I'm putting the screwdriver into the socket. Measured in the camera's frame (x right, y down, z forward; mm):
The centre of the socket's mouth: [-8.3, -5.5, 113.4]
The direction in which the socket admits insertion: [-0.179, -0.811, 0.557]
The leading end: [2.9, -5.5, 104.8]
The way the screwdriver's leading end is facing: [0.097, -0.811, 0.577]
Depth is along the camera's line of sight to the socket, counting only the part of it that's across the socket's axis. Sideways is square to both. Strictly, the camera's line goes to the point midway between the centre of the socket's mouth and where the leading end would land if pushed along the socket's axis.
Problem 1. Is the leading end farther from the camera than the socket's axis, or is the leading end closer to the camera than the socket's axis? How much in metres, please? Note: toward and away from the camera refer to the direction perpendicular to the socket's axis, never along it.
closer, 0.006 m
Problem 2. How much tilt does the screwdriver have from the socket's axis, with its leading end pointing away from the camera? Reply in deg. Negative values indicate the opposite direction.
3
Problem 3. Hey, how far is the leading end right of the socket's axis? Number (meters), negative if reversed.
0.011
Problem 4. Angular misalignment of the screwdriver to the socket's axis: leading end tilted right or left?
right
